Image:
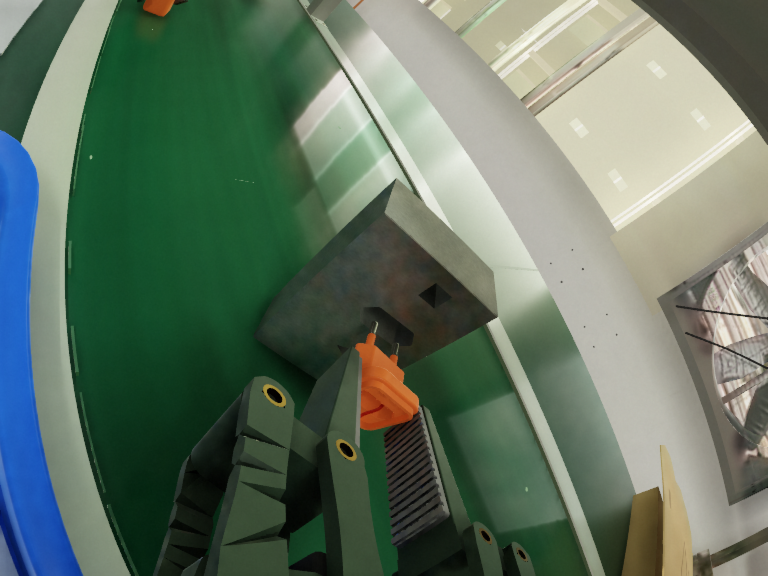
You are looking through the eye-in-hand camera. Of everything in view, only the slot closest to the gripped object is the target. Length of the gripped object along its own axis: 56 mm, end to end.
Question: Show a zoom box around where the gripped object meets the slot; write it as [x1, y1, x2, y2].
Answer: [290, 260, 480, 450]
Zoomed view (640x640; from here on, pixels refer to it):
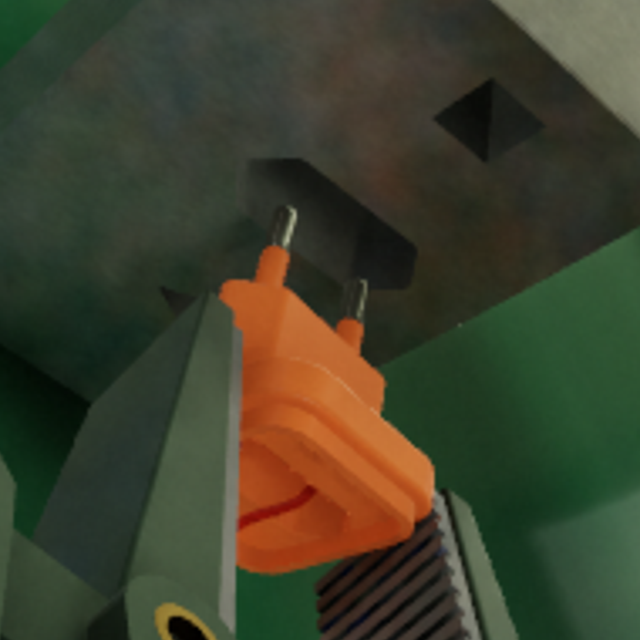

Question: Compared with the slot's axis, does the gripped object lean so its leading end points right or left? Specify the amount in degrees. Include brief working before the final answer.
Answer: Leading end at (322, 248)
50 mm back along its center line: (263, 533)
If it were straight, that would be at (258, 537)
The difference has a component of 4.0 px right
At about 8.06 px/mm, that's 4.0 / 8.06 = 0.5 mm
Its back end leans asin(0.5 / 50) = 1° that way, so its leading end points left
=> left, 1°

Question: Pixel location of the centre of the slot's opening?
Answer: (326, 227)

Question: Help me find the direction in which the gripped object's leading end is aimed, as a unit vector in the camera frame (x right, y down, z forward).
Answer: [0.15, -0.62, 0.77]

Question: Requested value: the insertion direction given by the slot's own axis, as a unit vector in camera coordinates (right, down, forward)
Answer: [0.16, -0.64, 0.75]

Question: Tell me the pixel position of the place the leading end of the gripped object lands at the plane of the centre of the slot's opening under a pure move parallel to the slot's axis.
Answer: (324, 238)
